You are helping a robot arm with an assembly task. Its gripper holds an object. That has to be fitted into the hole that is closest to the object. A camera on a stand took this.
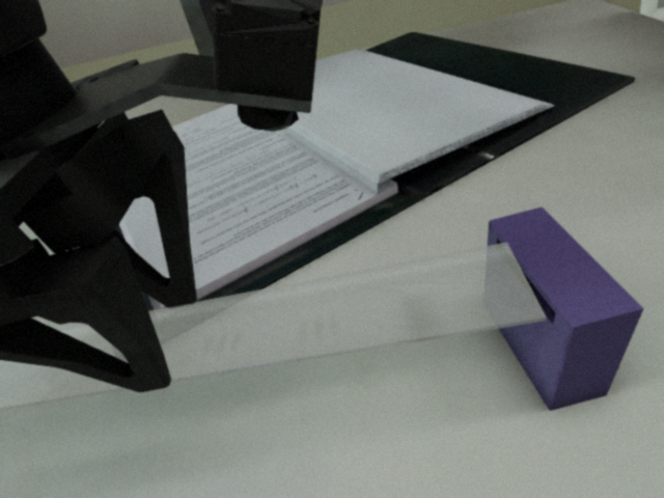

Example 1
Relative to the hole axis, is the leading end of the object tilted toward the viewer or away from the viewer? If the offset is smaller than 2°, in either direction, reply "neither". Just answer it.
toward

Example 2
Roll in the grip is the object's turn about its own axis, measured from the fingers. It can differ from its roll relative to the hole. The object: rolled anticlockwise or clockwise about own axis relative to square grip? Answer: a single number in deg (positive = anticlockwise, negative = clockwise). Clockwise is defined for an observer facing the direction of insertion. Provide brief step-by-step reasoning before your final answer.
Across its leading end, its midline runs from (507, 243) to (546, 318)
Square in the fingers, that would run from (507, 243) to (546, 319)
So it's rolled about 1° anticlockwise
Answer: 1

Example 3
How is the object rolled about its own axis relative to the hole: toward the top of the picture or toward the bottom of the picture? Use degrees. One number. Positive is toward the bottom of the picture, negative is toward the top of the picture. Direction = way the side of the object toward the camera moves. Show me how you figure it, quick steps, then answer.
Across its leading end, its midline runs from (507, 243) to (546, 318)
Matched to the hole, that would run from (507, 242) to (545, 320)
So it's rolled about 2° toward the top of the picture
Answer: -2

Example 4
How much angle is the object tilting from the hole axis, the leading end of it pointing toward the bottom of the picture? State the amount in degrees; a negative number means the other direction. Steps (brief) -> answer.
Leading end at (524, 277)
50 mm back along its center line: (398, 300)
If it were straight, that would be at (402, 309)
The difference has a component of 10.4 px toward the top of the picture
At about 2.52 px/mm, that's 10.4 / 2.52 = 4.1 mm
Its back end leans asin(4.1 / 50) = 5° that way, so its leading end points toward the bottom of the picture
Answer: 5

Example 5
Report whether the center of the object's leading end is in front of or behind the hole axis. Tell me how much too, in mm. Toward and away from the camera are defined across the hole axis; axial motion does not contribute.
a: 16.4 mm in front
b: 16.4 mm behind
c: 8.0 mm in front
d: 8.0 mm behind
a

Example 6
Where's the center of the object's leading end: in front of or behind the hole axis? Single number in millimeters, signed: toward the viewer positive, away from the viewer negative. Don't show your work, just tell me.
16.4

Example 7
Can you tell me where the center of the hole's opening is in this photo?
(522, 277)

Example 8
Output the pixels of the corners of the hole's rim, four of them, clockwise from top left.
(497, 238), (555, 313), (552, 325), (496, 249)

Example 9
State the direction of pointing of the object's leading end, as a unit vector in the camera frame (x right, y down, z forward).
[0.97, -0.20, -0.15]

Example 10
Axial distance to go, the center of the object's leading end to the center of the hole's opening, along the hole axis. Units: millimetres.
6.2 mm

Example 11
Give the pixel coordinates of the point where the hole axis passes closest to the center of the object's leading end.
(508, 281)
